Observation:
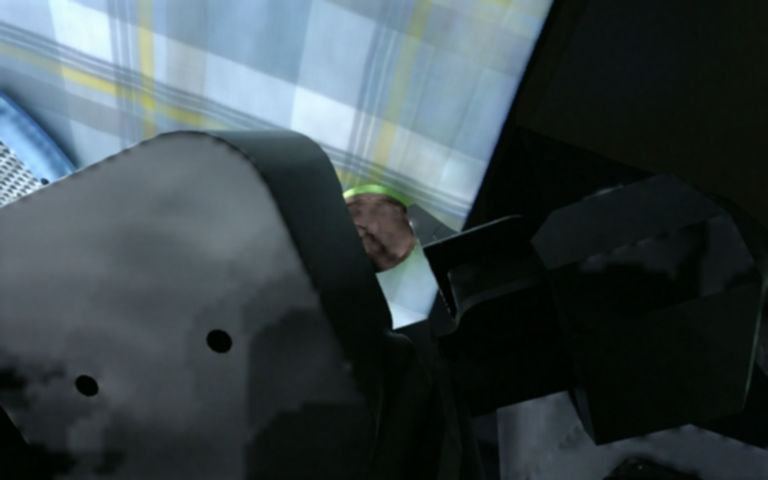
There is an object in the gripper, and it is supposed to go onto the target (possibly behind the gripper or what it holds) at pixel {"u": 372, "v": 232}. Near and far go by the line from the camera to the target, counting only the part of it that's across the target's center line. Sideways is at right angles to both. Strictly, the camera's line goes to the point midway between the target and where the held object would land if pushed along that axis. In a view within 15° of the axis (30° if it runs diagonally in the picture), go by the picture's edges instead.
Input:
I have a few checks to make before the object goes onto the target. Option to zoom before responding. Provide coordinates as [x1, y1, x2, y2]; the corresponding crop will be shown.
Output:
[280, 120, 480, 320]
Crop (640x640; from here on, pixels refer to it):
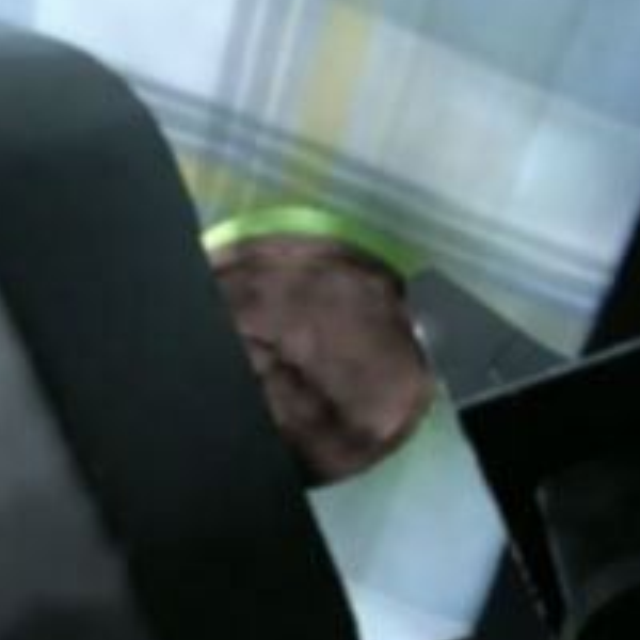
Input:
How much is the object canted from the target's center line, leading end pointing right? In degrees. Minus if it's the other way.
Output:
-11
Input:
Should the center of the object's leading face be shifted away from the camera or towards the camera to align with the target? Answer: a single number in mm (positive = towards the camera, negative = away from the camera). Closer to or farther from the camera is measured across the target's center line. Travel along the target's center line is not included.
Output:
-4
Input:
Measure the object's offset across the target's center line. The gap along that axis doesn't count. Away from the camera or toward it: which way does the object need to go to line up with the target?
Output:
away
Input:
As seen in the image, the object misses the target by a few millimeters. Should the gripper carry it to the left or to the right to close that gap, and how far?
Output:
To the right, 2 mm
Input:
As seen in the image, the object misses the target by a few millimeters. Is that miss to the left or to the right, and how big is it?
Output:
To the left, 2 mm
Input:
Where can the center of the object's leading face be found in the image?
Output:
x=283, y=357
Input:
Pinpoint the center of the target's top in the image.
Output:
x=294, y=360
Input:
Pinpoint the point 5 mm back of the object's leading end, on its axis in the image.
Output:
x=282, y=375
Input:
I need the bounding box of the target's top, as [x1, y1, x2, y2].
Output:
[154, 224, 441, 481]
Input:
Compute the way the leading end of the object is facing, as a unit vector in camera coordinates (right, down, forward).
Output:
[-0.01, -0.53, 0.85]
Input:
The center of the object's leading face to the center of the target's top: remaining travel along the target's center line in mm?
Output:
6 mm
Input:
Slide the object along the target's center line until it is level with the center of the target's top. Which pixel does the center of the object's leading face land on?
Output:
x=292, y=336
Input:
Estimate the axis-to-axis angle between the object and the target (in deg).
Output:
11
